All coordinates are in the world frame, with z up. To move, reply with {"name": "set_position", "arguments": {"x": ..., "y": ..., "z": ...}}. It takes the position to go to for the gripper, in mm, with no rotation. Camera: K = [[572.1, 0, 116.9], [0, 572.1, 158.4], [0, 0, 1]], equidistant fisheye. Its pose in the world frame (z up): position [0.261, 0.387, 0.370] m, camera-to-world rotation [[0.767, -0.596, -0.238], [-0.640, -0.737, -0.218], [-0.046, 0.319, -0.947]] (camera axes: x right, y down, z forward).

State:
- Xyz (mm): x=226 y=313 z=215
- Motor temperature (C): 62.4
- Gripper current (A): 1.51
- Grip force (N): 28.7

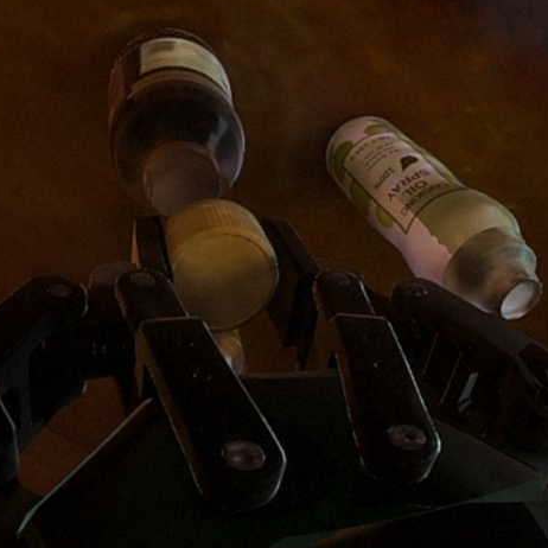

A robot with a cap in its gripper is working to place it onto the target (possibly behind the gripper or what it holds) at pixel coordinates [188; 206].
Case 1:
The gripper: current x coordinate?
226
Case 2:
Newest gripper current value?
1.51 A
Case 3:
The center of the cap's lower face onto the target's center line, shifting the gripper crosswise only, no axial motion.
{"name": "set_position", "arguments": {"x": 227, "y": 324, "z": 215}}
